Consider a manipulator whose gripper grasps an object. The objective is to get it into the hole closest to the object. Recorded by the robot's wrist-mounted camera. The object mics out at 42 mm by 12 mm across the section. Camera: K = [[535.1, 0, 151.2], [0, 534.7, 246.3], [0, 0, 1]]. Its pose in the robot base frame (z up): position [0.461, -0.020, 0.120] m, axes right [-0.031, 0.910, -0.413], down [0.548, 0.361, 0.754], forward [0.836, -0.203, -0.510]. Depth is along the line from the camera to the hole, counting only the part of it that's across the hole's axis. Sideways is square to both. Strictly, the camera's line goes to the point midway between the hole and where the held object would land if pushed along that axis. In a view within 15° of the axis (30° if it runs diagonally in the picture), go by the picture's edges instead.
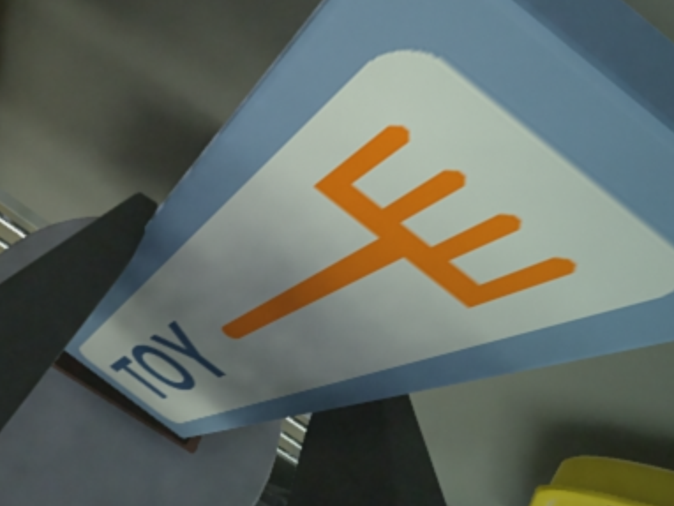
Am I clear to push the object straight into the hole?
No. Twist the object 5° anticlockwise, as seen from its back end. Then slide it straight in.

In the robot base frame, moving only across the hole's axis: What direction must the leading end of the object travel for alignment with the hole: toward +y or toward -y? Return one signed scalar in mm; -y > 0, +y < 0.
-0.5

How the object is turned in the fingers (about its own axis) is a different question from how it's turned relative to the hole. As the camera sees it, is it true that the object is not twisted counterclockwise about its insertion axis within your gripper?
Yes

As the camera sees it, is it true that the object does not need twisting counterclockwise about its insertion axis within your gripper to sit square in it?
No

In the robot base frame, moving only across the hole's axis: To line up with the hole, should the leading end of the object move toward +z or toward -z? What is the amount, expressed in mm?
+z, 0.1 mm

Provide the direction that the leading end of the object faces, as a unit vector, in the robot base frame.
[0.94, -0.35, -0.01]

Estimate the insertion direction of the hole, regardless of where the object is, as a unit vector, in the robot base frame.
[0.94, -0.34, 0.00]

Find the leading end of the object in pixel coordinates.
[130, 372]

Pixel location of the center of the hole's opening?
[128, 376]

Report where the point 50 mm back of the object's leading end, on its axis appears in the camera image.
[214, 322]

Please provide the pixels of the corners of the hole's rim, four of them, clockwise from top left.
[71, 307], [208, 394], [186, 446], [40, 355]

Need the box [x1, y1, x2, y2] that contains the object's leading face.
[53, 307, 204, 439]

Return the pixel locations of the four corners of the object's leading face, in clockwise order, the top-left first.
[79, 307], [204, 400], [183, 439], [53, 342]

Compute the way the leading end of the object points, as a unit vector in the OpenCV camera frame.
[-0.34, 0.38, 0.86]

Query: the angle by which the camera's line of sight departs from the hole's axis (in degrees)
21°

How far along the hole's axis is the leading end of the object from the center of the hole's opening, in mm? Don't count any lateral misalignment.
3.4 mm

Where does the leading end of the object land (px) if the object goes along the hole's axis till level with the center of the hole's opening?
[126, 374]

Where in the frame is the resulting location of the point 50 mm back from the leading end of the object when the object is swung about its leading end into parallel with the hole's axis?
[214, 320]
